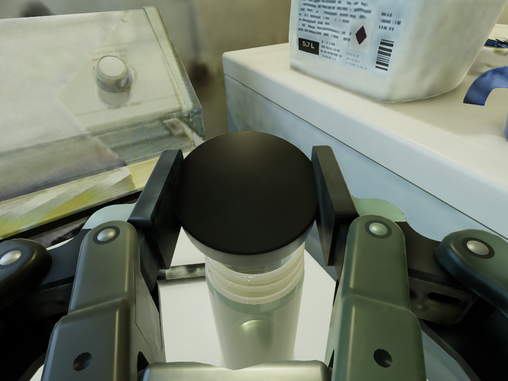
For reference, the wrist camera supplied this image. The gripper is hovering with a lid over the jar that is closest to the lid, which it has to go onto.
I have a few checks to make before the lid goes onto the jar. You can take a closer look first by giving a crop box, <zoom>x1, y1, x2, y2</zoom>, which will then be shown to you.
<zoom>110, 80, 370, 340</zoom>
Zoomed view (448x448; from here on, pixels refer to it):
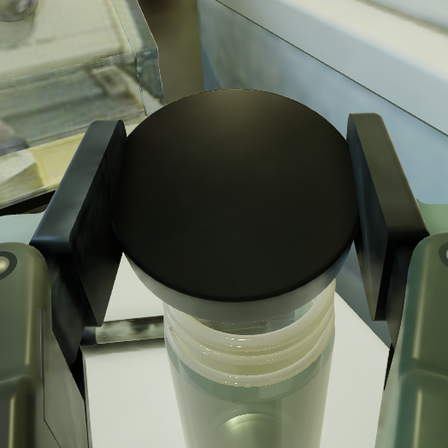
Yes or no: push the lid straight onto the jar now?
No. Swing the lid's tail end 20.1° away from the camera, pivoting on its leading end. Shift the lid 2.0 mm right and 2.6 mm away from the camera. Then slide it straight on.
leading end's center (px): (236, 211)
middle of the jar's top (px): (247, 271)
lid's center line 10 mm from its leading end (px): (235, 187)
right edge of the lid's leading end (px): (352, 206)
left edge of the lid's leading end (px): (119, 217)
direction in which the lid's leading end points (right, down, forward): [0.01, 0.54, 0.84]
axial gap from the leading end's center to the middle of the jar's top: 22.1 mm
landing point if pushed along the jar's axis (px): (240, 279)
